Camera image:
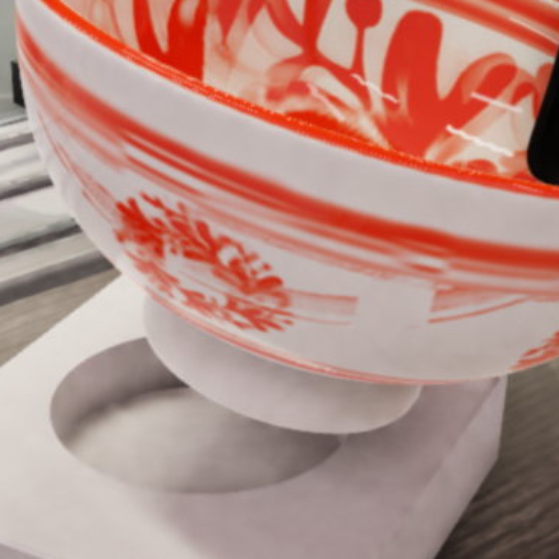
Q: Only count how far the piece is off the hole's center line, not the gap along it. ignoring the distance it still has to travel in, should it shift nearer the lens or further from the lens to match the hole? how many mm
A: further from the lens, 0.9 mm
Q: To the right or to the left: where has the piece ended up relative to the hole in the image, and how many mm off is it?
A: To the right, 13.2 mm
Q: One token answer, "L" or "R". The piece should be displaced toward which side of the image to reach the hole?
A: L
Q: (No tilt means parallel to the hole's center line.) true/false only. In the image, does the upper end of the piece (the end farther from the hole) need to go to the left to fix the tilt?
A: true
